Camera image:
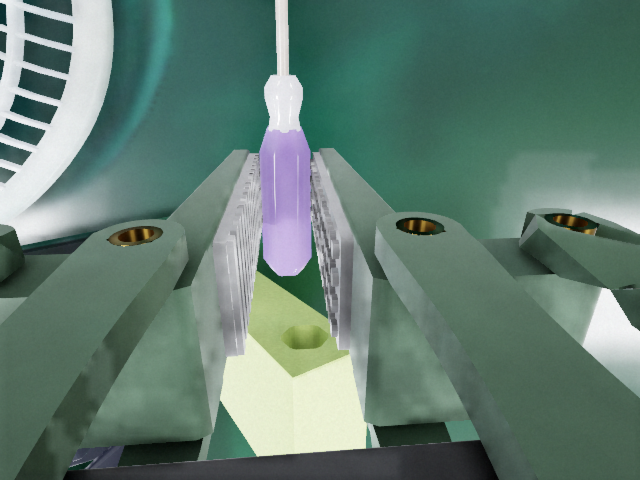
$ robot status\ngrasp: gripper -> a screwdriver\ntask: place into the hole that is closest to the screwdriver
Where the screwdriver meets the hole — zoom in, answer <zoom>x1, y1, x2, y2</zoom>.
<zoom>140, 90, 460, 410</zoom>
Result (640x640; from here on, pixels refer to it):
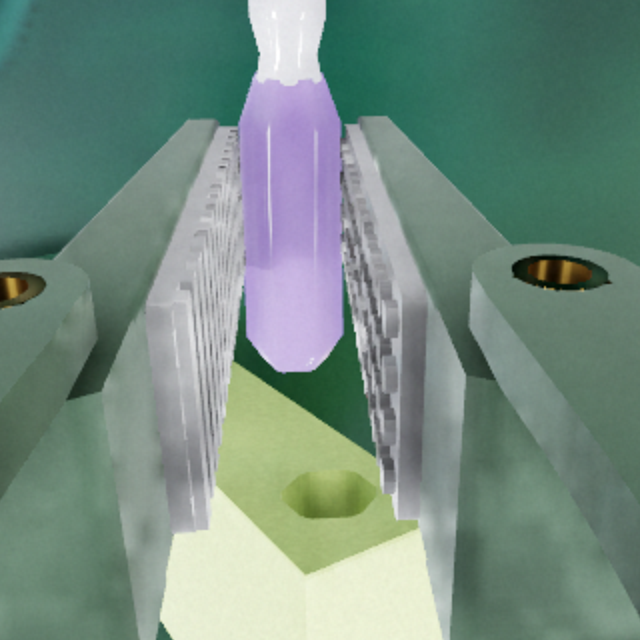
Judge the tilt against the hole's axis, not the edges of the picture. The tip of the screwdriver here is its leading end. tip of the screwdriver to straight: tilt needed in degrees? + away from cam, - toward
-9°
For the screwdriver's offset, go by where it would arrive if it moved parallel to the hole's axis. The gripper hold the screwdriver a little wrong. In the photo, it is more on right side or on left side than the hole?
Left side
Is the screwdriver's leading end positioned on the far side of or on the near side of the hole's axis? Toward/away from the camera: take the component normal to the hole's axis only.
Far side
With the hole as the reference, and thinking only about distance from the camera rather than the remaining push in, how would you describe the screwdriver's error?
Further from the camera than the target
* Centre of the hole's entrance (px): (329, 493)
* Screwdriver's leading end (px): (295, 357)
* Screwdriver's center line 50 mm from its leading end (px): (288, 59)
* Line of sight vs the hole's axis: 59°
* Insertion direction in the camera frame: [0.00, 0.96, 0.29]
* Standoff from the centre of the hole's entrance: 26 mm
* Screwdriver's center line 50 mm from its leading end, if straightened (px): (286, 55)
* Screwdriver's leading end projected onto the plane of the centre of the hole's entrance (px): (299, 487)
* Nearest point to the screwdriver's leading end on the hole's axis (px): (327, 361)
